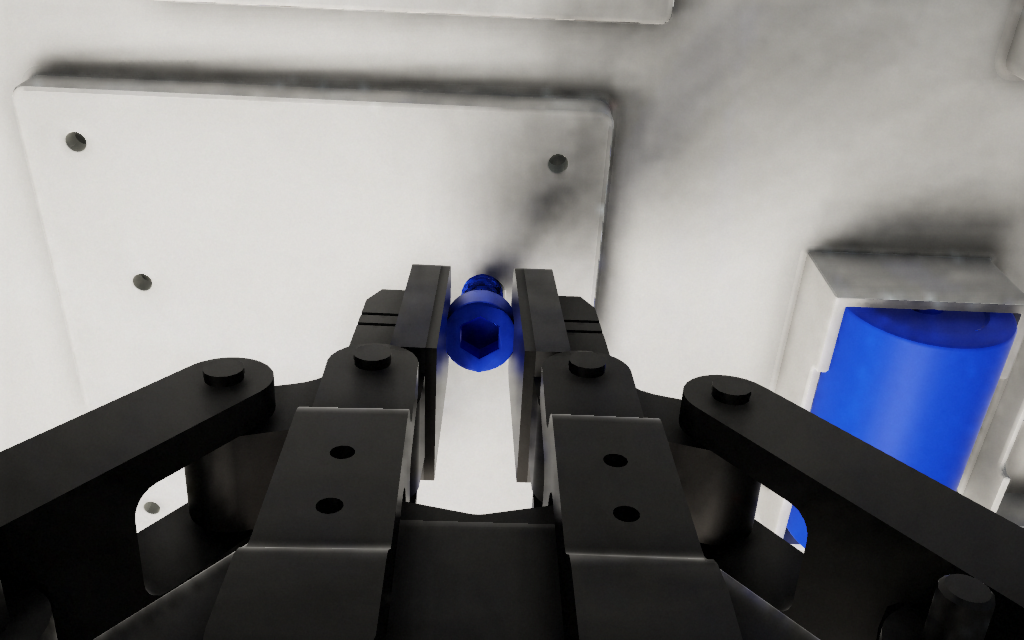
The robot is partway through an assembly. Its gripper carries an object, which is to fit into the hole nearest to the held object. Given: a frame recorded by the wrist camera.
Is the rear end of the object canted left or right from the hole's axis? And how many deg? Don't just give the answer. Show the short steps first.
Leading end at [482, 293]
20 mm back along its center line: [480, 323]
If it were straight, that would be at [479, 346]
The difference has a component of 0.1 px left
At about 5.52 px/mm, that's 0.1 / 5.52 = 0.0 mm
Its rear end leans asin(0.0 / 20) = 0° that way
So: 0°
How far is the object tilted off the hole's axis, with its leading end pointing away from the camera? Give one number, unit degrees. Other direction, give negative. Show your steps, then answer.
Leading end at [482, 293]
20 mm back along its center line: [480, 323]
If it were straight, that would be at [479, 346]
The difference has a component of 21.3 px towards the camera
At about 4.71 px/mm, that's 21.3 / 4.71 = 4.5 mm
Its rear end leans asin(4.5 / 20) = 13° that way, so its leading end points away from the camera
So: +13
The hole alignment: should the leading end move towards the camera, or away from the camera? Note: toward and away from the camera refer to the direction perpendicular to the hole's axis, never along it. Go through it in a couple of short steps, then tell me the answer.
Leading end at [482, 293], hole at [483, 295]
Gap along the axis ≈ 3.1 mm
Pushed straight in, it lands at [482, 286]
Its miss has a component of 9.5 px towards the camera
Scale that way ≈ 4.28 px/mm
Offset = 9.5 / 4.28 = 2.2 mm
So: away
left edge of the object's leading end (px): [461, 292]
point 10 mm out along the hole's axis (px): [482, 320]
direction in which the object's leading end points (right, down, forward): [-0.01, -0.30, 0.95]
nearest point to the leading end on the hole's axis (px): [483, 302]
